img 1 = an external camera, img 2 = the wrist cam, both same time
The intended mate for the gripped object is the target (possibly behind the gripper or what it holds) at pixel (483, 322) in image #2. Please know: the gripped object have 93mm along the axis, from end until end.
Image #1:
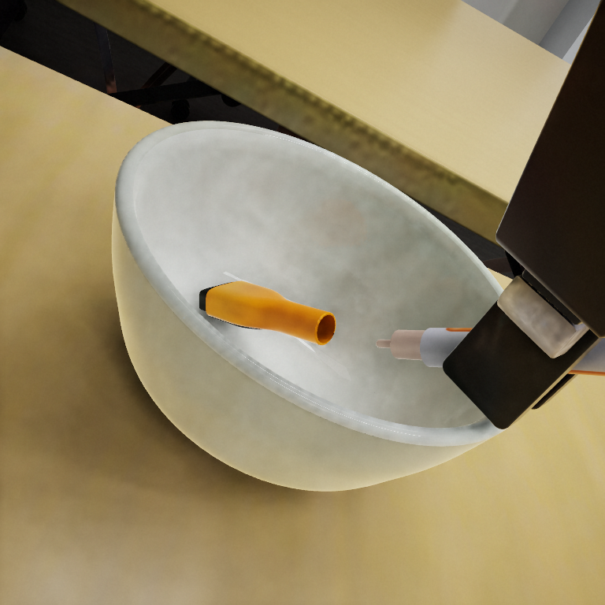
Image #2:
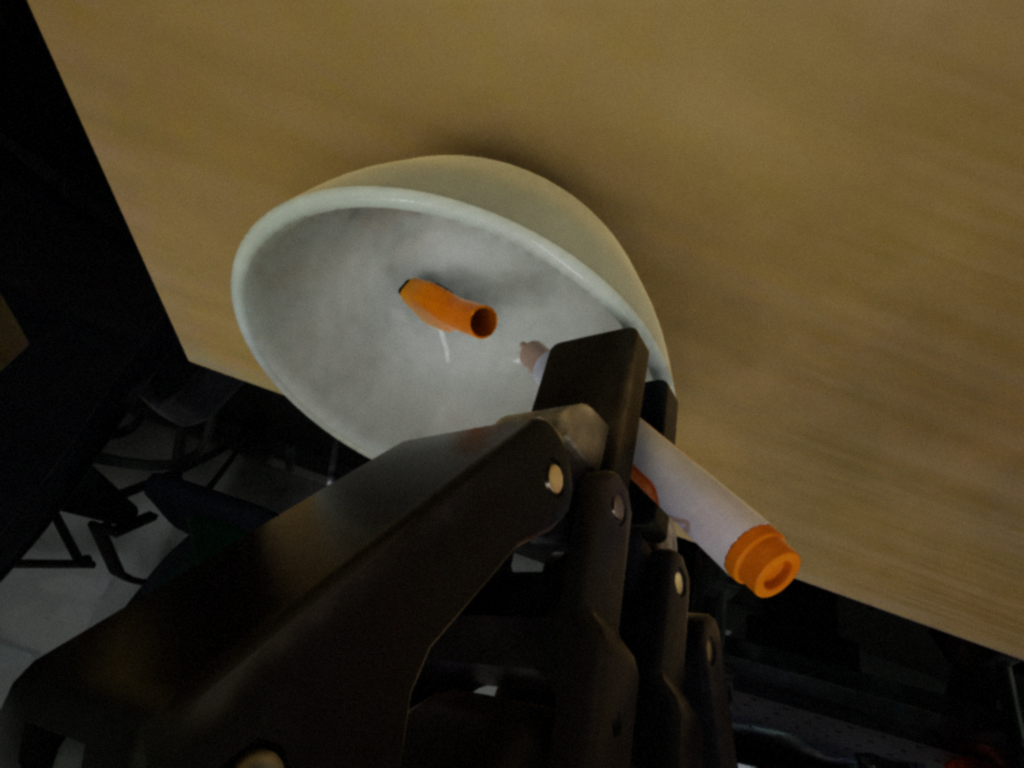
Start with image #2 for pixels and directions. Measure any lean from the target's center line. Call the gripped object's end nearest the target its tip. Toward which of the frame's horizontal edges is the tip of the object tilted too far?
Toward the top edge
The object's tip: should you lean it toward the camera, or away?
toward
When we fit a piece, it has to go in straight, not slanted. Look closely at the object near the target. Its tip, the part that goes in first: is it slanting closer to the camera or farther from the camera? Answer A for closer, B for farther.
B
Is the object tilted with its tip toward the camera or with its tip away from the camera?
It's tilted 5° with its tip away from the camera.
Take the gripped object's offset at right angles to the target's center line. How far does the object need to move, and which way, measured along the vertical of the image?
2 mm toward the top
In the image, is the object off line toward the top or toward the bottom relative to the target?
Toward the bottom
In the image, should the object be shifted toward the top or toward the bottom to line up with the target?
Toward the top
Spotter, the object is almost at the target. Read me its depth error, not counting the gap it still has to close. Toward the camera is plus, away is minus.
-2 mm
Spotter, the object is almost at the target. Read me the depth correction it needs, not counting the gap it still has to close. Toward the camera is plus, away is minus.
+2 mm
